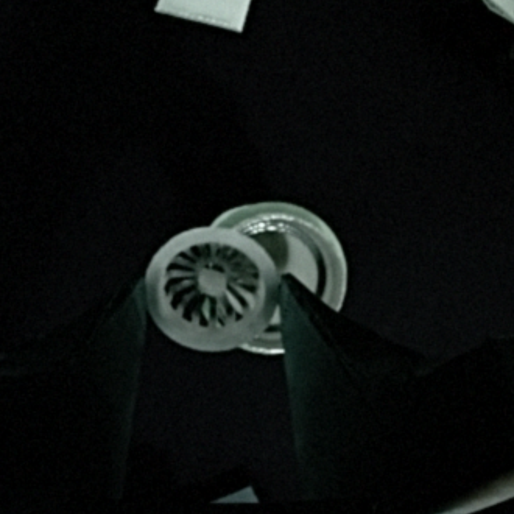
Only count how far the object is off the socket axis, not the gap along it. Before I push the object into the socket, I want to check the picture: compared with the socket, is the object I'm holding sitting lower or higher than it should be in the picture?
higher

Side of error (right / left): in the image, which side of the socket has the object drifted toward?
Left

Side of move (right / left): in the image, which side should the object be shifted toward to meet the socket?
Right

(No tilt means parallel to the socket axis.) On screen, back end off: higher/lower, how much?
Lower, 16°

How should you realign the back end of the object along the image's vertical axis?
Tilt it up
